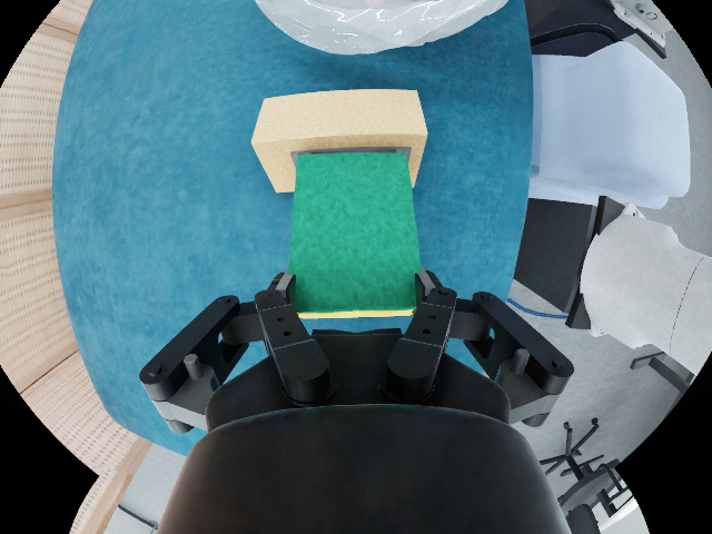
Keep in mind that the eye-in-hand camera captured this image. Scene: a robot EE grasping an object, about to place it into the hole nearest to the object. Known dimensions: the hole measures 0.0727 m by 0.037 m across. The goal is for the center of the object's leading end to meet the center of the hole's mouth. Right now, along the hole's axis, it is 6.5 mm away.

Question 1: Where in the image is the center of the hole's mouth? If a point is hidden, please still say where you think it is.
(351,166)
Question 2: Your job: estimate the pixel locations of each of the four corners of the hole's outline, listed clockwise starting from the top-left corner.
(296,152), (404,148), (399,180), (306,183)
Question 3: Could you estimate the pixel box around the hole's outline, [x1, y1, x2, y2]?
[296, 148, 404, 183]
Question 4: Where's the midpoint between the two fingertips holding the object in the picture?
(355,279)
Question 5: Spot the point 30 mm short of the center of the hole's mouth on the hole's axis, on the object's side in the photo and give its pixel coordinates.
(352,201)
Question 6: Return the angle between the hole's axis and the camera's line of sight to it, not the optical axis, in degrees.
52°
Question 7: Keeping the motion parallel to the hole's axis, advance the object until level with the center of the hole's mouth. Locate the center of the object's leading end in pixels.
(351,159)
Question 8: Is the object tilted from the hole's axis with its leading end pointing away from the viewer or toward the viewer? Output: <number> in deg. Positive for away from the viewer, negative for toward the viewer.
0
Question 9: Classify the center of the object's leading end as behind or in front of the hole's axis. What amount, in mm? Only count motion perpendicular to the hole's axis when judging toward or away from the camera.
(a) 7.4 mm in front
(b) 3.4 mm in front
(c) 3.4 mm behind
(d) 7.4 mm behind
a
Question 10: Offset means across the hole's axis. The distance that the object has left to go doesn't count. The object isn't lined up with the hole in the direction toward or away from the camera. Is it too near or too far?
Too near
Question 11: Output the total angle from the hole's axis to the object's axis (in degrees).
1°
